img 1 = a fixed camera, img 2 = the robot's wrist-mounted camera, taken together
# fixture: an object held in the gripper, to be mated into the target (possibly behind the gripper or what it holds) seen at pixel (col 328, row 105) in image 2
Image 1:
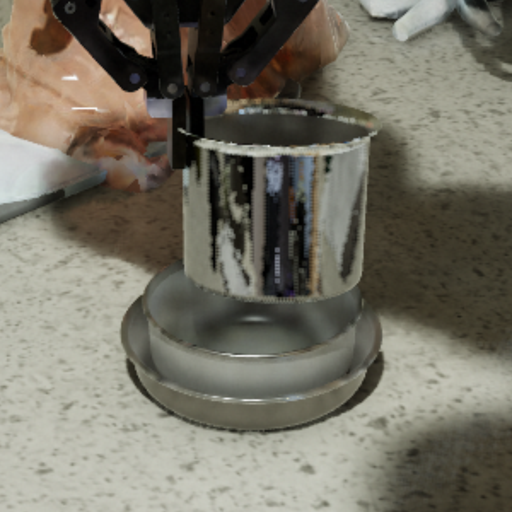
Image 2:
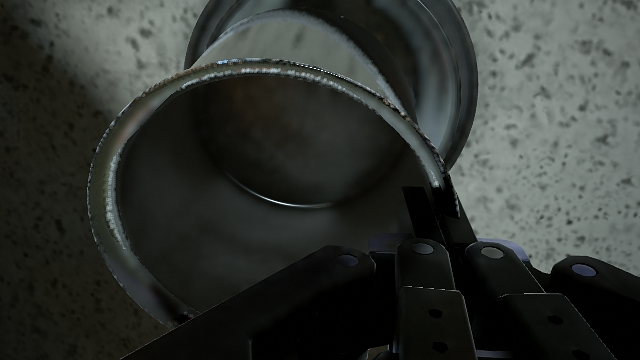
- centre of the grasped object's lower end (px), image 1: [272, 276]
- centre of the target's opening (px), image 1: [252, 297]
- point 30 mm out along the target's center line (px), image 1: [253, 245]
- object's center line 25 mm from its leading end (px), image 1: [273, 228]
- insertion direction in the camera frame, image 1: [0.00, 0.92, 0.39]
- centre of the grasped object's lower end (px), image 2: [301, 117]
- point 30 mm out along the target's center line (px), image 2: [327, 124]
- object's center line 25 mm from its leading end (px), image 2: [294, 145]
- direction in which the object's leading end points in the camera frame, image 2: [0.08, -0.52, 0.85]
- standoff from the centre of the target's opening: 9.8 mm
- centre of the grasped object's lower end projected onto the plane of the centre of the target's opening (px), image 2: [302, 111]
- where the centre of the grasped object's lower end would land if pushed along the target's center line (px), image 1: [272, 293]
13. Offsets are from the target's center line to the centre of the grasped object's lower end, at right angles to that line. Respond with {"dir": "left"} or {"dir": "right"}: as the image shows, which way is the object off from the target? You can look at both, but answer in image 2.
{"dir": "left"}
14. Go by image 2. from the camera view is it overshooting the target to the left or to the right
to the left
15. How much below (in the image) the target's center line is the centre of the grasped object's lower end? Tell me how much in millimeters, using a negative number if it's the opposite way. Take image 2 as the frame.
2.6
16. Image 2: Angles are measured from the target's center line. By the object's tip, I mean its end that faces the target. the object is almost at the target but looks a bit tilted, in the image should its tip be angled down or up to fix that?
its tip should be angled down.
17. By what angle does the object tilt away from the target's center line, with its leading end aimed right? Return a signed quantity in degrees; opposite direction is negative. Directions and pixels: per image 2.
3
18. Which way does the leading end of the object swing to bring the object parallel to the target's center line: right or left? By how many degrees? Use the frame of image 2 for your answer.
3 degrees left
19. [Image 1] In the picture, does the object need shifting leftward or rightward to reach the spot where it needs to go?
It needs shifting leftward.
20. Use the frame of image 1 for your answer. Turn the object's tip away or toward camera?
away
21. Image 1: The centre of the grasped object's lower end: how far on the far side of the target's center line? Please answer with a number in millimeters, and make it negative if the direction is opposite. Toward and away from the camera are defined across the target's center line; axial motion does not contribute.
4.9
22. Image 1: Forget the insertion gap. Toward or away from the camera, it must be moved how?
Toward the camera
